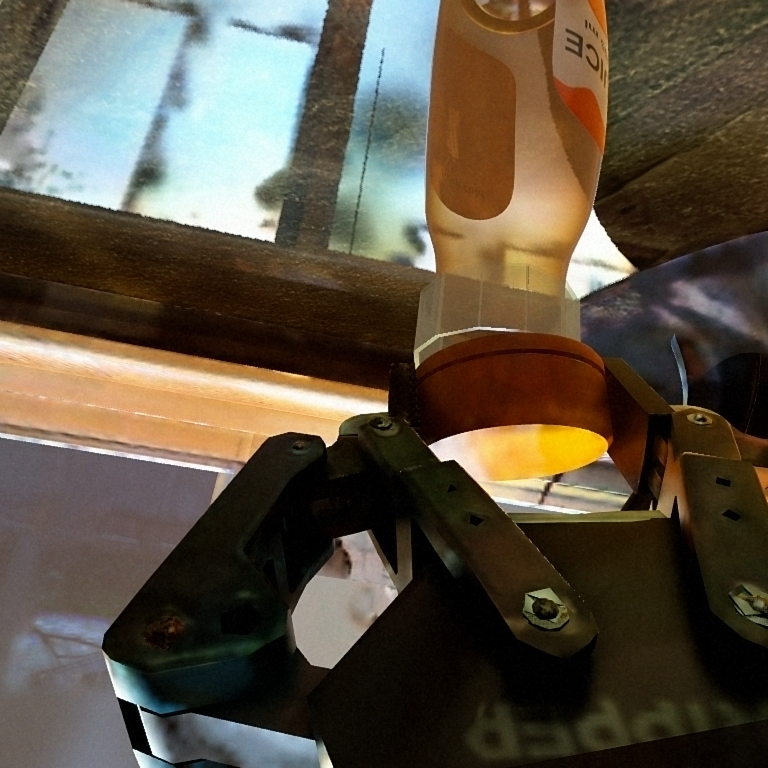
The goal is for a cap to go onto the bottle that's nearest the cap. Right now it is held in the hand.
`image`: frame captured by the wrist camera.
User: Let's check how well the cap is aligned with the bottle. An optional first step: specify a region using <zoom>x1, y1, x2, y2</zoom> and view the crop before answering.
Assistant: <zoom>320, 210, 700, 590</zoom>
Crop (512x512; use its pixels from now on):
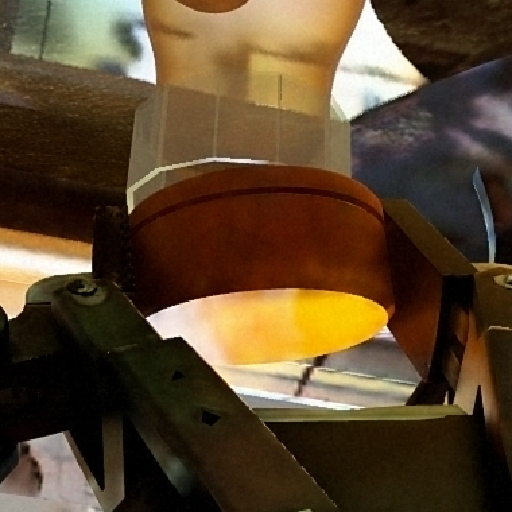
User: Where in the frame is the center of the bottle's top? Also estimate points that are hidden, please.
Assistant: (234, 211)
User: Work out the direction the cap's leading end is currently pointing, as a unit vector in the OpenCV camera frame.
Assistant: [0.00, -0.90, 0.43]
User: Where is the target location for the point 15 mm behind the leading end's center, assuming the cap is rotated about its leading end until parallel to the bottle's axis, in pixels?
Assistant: (244, 292)
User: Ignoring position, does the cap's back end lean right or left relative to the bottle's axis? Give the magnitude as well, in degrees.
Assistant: 7 degrees right
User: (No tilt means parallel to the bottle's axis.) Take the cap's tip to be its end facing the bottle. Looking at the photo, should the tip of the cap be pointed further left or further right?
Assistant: It should be pointed further right.
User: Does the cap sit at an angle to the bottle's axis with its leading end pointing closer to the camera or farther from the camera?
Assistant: farther
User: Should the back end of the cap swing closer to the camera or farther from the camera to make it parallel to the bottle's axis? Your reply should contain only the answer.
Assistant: farther
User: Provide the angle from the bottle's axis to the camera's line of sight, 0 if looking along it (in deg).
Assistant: 65
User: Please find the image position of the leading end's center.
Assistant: (247, 226)
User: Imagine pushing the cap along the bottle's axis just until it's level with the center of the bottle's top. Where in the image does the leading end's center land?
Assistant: (248, 210)
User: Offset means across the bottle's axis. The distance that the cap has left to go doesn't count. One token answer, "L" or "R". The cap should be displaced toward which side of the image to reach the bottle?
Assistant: L
